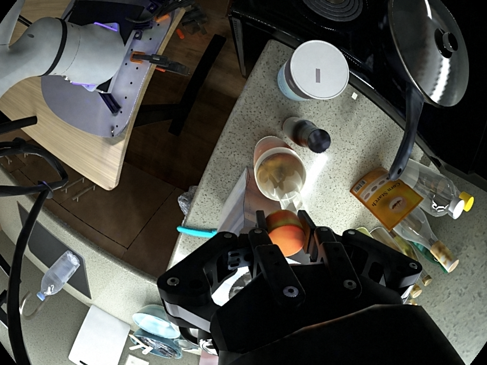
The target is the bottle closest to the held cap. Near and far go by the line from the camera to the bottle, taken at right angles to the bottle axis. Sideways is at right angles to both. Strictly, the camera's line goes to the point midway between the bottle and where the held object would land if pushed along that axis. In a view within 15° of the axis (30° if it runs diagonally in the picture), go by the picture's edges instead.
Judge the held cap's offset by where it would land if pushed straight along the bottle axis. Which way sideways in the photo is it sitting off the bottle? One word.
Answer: left

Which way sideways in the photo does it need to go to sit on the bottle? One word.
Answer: right

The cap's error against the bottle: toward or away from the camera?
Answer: Toward

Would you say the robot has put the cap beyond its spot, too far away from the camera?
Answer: No

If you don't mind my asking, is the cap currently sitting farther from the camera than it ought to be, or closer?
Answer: closer
